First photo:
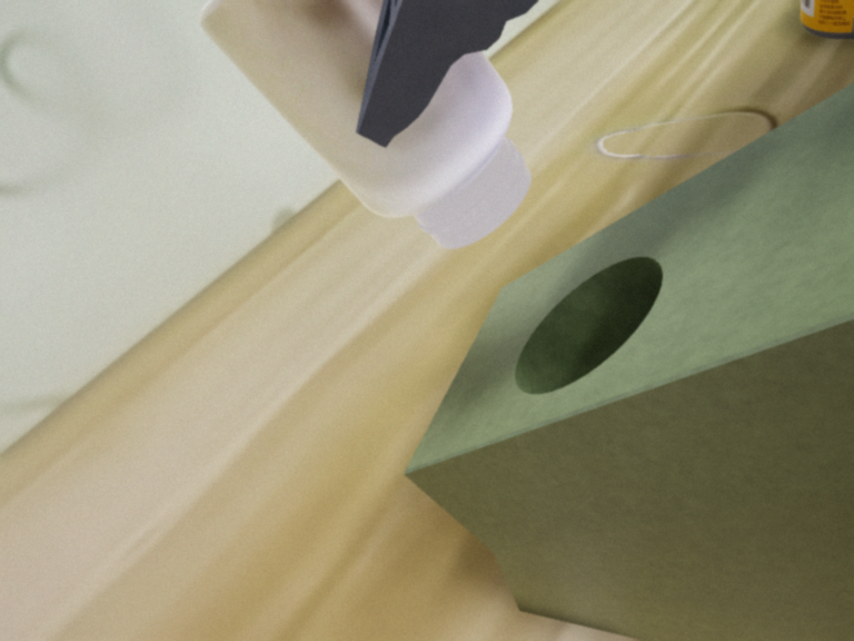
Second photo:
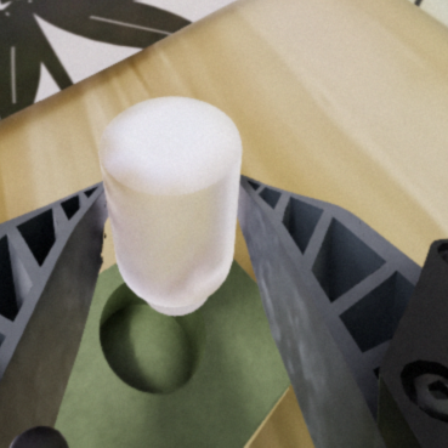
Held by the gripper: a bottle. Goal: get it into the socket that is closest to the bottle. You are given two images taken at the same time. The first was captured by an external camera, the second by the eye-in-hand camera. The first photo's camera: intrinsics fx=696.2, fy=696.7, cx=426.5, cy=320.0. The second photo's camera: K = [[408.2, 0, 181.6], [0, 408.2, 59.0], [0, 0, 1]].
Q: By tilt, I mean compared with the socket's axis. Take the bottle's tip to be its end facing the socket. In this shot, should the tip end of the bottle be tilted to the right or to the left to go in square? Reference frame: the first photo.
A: It should be tilted to the right.
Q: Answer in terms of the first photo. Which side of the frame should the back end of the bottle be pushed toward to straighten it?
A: Left
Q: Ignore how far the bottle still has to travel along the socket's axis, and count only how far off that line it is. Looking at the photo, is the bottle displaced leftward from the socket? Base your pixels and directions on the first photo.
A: No
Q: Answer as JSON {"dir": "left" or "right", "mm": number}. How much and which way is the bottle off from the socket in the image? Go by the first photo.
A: {"dir": "right", "mm": 1.5}
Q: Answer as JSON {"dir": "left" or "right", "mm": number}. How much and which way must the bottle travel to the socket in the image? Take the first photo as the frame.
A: {"dir": "left", "mm": 1.5}
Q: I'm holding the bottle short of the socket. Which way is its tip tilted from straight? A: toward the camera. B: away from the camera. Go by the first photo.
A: B
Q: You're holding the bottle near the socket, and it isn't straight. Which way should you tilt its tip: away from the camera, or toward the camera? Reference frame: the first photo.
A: toward
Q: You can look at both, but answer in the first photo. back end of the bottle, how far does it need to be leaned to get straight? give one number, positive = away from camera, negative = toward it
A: +15°
